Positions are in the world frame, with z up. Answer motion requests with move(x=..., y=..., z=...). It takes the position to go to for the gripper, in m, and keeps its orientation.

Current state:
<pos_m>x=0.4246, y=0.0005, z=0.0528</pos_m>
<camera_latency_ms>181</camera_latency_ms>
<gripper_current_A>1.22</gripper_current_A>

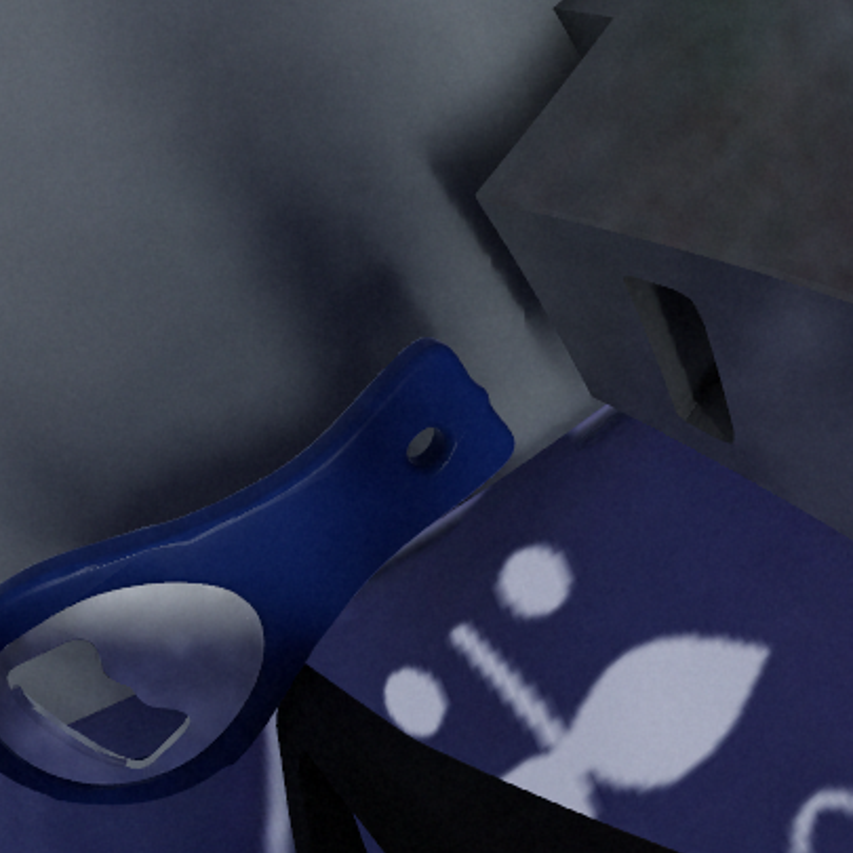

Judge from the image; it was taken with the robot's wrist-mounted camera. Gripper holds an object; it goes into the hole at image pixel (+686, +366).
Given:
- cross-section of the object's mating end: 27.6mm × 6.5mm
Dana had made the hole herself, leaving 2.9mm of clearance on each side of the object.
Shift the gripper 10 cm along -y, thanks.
move(x=0.4246, y=-0.0995, z=0.0528)

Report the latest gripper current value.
1.22 A
